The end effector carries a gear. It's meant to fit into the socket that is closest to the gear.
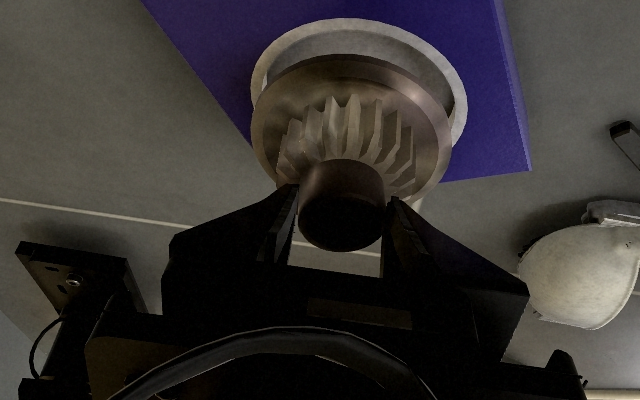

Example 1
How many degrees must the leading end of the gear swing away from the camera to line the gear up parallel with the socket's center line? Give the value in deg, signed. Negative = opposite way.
-6.8
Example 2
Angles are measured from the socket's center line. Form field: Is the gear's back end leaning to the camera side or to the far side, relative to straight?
The back end leans 6.8° to the camera side.
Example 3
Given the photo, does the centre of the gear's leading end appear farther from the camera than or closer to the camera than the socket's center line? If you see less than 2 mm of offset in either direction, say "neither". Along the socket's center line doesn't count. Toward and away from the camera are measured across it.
neither
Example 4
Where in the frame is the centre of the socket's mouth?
(357,110)
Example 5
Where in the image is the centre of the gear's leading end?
(350,137)
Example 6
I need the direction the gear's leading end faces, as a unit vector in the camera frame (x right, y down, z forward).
[0.11, -0.75, 0.66]
